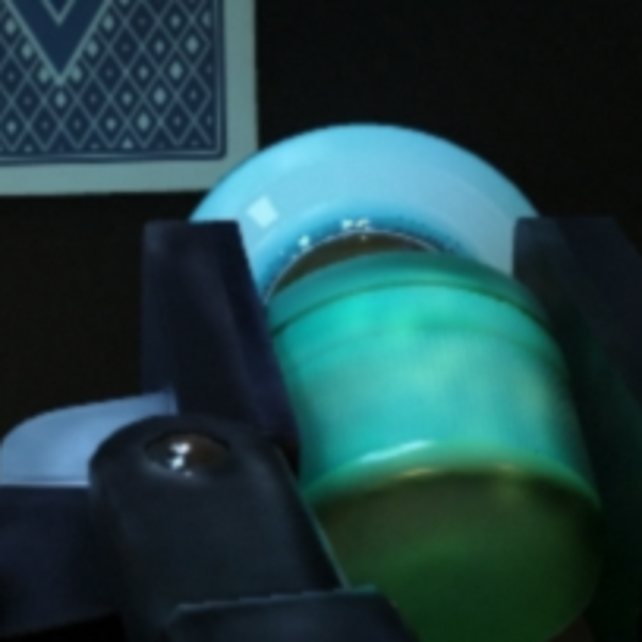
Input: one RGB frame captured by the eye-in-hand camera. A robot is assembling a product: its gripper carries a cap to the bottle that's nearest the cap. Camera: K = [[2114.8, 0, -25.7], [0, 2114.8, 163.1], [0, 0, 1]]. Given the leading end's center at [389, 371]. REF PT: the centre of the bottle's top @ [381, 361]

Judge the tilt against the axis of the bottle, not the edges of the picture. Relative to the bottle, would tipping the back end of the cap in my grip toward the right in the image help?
No
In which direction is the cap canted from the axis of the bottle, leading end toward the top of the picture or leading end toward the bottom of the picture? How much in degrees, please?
up, 42 degrees
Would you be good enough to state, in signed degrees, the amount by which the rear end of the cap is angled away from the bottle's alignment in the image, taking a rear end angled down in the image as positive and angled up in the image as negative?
+42°
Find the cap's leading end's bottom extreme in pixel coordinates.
[368, 485]
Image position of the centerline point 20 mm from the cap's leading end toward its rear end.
[435, 575]
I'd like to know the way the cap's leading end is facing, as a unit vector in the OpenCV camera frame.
[-0.01, -0.63, 0.77]
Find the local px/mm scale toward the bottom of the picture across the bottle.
11.9
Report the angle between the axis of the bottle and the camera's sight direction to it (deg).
3 degrees
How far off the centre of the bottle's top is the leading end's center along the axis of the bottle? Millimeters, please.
Unclear from nearly end-on: probably 7 to 26 mm. A side view would help.
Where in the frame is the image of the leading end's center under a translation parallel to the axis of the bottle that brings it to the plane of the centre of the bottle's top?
[383, 361]
